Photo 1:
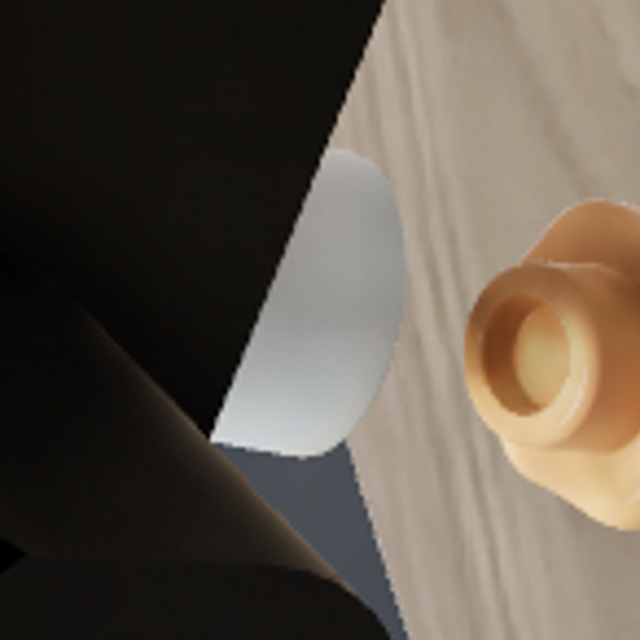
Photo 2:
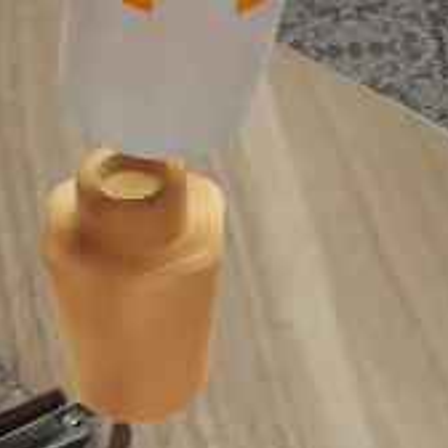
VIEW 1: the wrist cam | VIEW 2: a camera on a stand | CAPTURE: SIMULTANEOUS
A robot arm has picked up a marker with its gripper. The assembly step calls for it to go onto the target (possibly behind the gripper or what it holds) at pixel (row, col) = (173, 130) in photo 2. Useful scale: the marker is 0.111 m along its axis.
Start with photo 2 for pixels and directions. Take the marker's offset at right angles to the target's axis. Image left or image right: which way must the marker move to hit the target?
Image left
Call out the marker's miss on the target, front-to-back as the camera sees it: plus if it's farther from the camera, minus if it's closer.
-2.8 mm
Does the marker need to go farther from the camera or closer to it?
Farther from the camera, by 2.8 mm.
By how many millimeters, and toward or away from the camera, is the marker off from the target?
2.8 mm toward the camera.
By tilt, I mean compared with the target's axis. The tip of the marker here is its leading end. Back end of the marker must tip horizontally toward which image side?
Left
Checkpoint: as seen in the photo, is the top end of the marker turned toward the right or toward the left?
right
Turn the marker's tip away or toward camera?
toward
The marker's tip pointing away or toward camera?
away
